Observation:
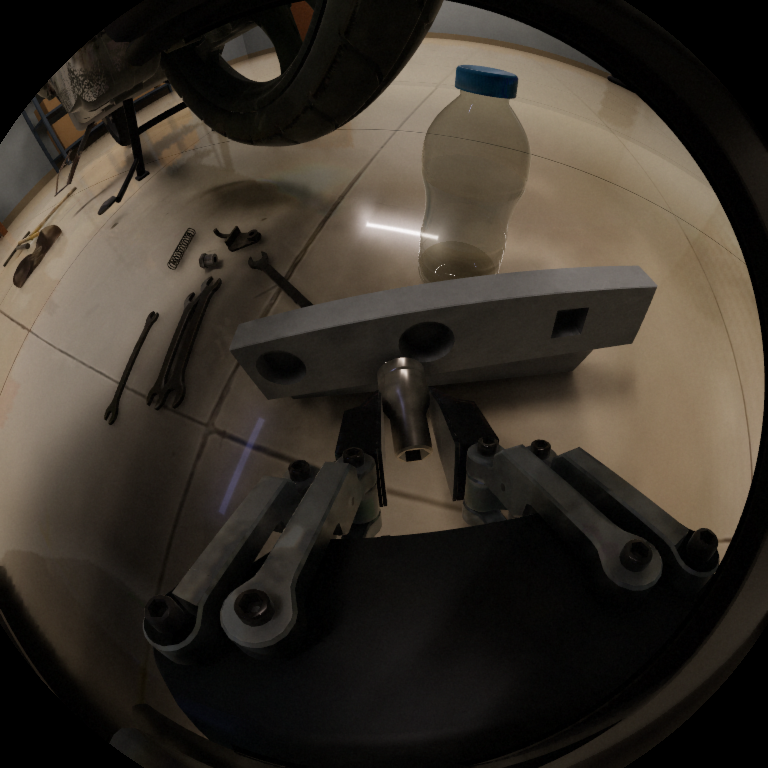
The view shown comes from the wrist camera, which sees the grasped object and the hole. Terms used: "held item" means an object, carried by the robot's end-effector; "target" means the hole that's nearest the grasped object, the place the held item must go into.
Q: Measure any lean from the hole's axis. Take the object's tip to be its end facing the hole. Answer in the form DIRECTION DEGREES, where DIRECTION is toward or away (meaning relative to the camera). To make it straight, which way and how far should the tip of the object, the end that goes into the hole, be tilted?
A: away 1.6
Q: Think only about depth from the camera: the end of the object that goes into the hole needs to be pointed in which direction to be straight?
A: Away from the camera
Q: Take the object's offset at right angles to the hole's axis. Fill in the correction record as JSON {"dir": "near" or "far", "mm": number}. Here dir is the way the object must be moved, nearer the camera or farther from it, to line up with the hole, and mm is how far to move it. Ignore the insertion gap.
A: {"dir": "near", "mm": 13.4}
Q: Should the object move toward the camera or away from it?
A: toward
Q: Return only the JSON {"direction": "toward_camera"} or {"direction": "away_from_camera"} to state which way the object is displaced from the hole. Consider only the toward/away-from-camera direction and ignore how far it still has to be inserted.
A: {"direction": "away_from_camera"}
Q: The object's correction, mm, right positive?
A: 13.1 mm
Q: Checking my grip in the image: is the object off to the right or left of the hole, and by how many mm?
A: Left, 13.1 mm
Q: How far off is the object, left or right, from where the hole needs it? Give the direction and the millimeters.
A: 13.1 mm left
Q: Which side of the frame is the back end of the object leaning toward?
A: Right
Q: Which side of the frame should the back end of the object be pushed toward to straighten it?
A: Left
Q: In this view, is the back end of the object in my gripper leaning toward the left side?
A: No
